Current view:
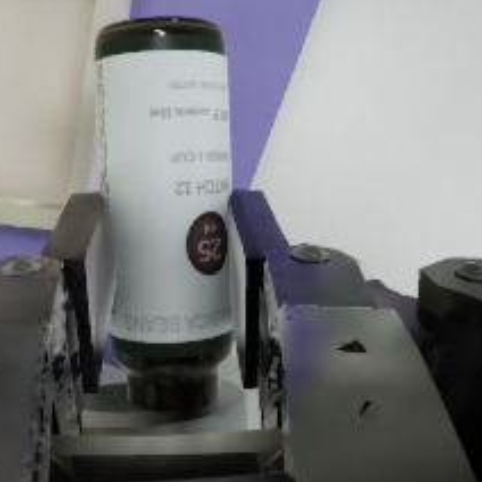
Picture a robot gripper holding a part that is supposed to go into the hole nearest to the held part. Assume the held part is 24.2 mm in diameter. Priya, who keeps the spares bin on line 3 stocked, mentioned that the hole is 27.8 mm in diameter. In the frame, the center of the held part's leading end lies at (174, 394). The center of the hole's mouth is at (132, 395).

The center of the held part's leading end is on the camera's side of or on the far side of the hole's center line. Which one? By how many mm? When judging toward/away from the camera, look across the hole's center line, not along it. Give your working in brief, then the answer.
Leading end at (174, 394), hole at (132, 395)
Gap along the axis ≈ 2.9 mm
Pushed straight in, it lands at (174, 409)
Its miss has a component of 15.1 px towards the camera
Scale that way ≈ 1.18 px/mm
Offset = 15.1 / 1.18 = 12.8 mm
So: 12.8 mm to the camera's side
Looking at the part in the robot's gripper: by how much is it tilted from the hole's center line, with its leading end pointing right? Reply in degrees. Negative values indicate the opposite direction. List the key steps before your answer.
Leading end at (174, 394)
50 mm back along its center line: (163, 135)
If it were straight, that would be at (163, 138)
The difference has a component of 0.5 px left
At about 5.34 px/mm, that's 0.5 / 5.34 = 0.1 mm
Its tail end leans asin(0.1 / 50) = 0° that way
So: 0
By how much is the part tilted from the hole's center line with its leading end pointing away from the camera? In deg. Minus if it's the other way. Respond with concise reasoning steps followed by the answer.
If it were straight, the part would be seen about 76° from end-on
It's seen about 69° from end-on
Its tail end leans 76 - 69 = 7° towards the camera, so its leading end points away from the camera
So: 7
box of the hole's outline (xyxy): [68, 381, 196, 412]
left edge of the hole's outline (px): (69, 398)
